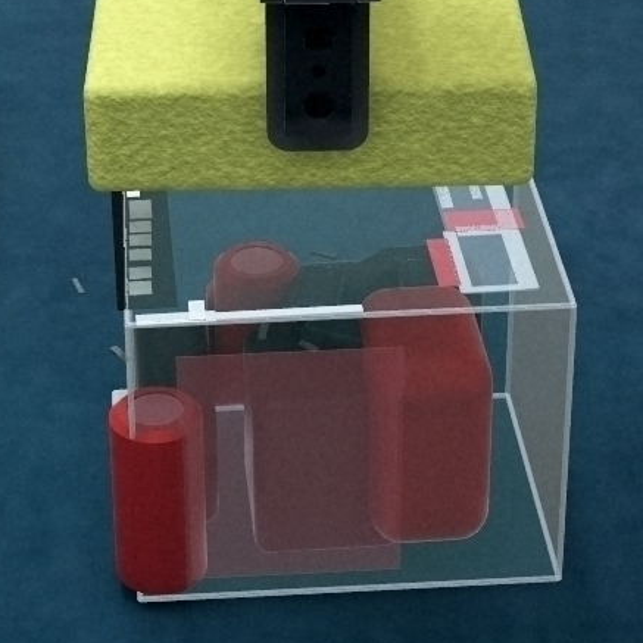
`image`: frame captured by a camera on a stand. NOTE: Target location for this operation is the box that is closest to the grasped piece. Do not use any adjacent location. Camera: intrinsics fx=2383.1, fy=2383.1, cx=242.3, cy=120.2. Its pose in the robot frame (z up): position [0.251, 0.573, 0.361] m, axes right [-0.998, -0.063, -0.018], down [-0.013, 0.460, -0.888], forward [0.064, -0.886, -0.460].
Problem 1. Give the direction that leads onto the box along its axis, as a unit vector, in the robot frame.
[0.00, 0.00, -1.00]
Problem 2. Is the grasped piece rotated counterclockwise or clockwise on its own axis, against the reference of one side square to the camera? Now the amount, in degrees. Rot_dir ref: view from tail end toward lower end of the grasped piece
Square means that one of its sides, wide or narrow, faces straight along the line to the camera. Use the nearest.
1° counterclockwise
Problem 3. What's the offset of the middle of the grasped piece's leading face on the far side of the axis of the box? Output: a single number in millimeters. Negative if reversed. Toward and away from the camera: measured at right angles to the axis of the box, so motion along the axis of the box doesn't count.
-0.9
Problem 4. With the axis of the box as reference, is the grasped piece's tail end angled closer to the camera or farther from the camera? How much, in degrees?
1° closer
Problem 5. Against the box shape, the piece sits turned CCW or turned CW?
CW
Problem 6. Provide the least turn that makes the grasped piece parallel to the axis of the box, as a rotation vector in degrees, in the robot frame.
[1, 0, 0]
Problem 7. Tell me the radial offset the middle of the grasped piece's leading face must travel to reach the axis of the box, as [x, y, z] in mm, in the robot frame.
[-5.2, -1.1, 0.0]
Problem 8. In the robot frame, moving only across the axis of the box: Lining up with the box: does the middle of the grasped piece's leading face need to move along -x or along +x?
-x
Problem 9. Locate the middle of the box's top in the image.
x=330, y=224
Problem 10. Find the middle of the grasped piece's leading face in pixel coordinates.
x=308, y=117
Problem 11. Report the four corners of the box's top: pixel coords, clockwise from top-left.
x=110, y=154, x=521, y=136, x=579, y=303, x=113, y=325
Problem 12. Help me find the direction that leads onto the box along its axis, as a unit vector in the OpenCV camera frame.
[0.02, 0.89, 0.46]
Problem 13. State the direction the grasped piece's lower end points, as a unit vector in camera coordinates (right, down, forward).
[0.02, 0.88, 0.48]
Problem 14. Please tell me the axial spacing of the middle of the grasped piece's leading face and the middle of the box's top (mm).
29.3
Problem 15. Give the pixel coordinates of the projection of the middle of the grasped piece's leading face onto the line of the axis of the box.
x=330, y=115
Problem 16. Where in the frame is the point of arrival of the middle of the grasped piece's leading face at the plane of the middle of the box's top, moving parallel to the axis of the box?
x=308, y=226
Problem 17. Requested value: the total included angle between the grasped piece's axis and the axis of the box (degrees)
1
